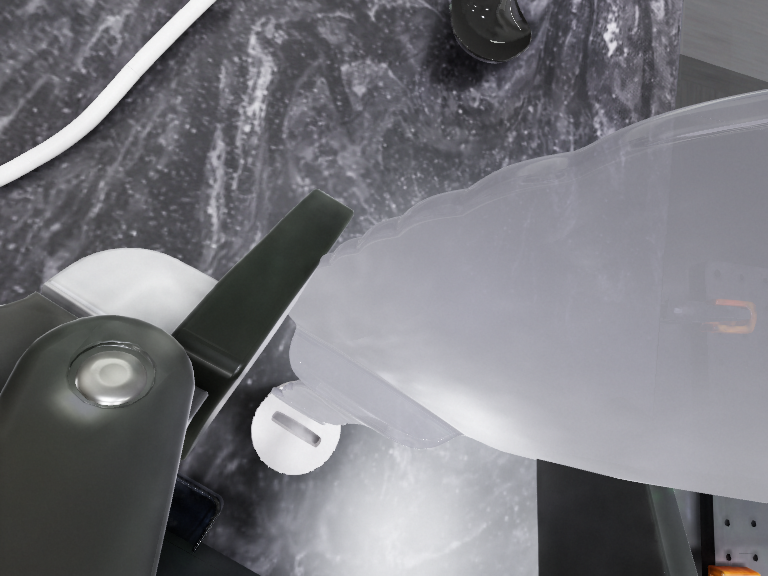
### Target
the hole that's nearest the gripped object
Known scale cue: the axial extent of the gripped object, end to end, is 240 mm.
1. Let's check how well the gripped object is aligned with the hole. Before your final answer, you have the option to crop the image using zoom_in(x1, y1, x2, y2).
zoom_in(200, 330, 370, 500)
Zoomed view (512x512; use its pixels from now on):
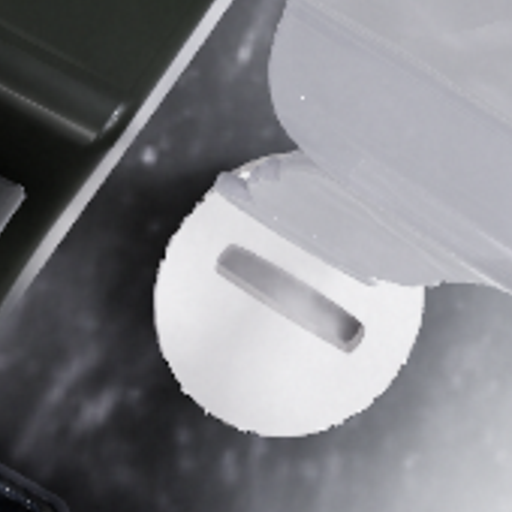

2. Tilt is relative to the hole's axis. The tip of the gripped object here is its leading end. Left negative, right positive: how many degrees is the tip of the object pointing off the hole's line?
-9°

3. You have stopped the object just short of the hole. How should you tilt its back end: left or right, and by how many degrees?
Left, 9°

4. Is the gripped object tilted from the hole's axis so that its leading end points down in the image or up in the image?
down

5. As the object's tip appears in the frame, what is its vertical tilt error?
Tip tilted down

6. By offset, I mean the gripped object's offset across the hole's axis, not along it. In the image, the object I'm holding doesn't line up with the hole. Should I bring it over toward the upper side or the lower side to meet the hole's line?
lower

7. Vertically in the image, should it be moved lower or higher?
Lower

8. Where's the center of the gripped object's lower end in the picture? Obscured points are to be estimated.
[283, 227]

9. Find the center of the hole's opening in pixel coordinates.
[291, 297]

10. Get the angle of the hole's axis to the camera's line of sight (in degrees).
8

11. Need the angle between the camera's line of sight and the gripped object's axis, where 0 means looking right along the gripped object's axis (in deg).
9

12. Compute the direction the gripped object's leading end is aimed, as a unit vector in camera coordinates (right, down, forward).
[-0.34, 0.26, 0.91]

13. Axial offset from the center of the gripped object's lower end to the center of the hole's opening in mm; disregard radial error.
Can't tell exactly from nearly end-on: roughly 0 to 17 mm. A side view would help.

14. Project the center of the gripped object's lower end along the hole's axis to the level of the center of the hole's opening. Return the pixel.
[283, 226]

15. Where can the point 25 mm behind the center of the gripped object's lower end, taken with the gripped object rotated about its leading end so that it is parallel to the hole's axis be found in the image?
[281, 245]

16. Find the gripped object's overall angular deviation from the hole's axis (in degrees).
11
